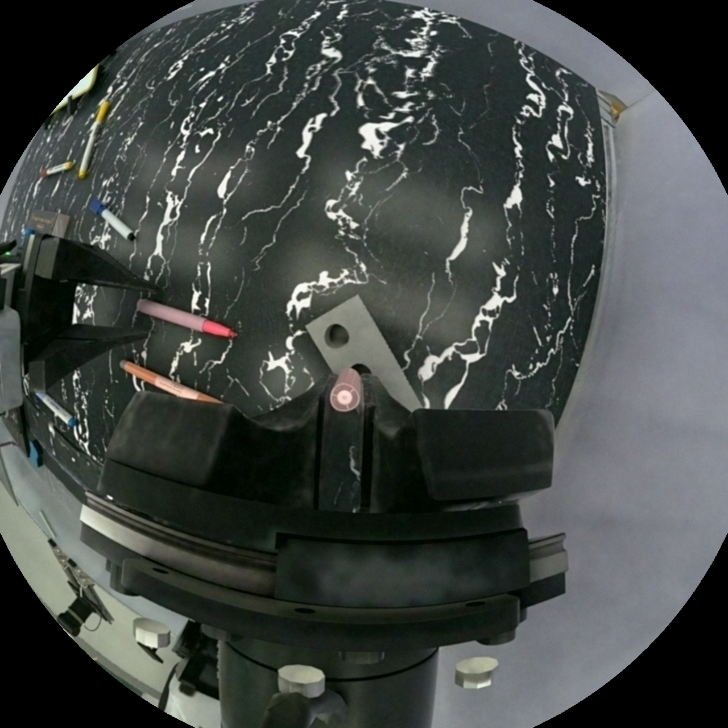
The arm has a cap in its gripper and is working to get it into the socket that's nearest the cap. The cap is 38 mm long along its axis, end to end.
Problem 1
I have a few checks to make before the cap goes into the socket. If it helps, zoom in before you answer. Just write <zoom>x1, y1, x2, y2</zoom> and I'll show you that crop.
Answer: <zoom>290, 340, 390, 440</zoom>
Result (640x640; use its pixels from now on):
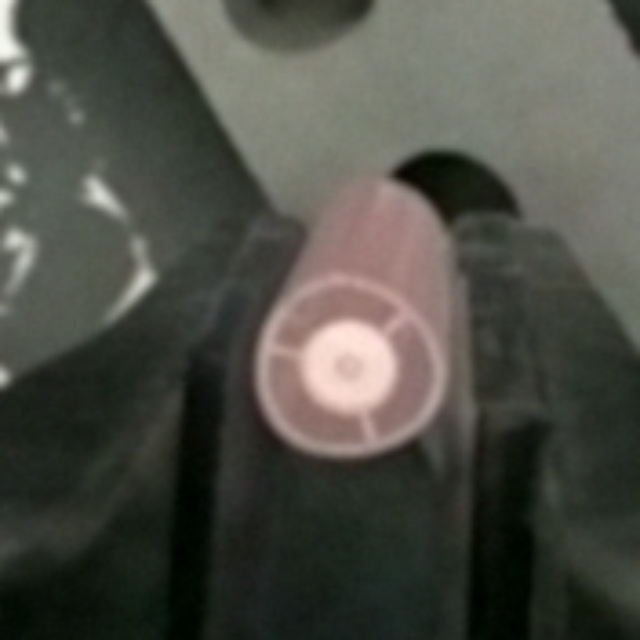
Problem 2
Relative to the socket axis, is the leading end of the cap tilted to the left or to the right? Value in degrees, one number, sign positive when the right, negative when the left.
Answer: -0.1
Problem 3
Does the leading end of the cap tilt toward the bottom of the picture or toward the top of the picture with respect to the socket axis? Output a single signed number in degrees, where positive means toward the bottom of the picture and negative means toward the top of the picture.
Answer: -0.1
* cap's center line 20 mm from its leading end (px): [365, 301]
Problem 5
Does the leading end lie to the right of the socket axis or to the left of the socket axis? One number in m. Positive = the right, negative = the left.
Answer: -0.0057
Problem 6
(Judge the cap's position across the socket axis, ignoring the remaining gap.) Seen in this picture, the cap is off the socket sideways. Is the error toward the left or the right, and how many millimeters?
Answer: Toward the left, 5.7 mm
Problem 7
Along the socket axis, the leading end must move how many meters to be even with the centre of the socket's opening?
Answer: Can't tell exactly from nearly end-on: roughly 0.0000 to 0.0090 m. A side view would help.
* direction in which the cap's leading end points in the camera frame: [0.00, -0.16, 0.99]
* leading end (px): [378, 245]
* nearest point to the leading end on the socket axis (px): [444, 241]
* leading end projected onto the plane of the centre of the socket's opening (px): [382, 230]
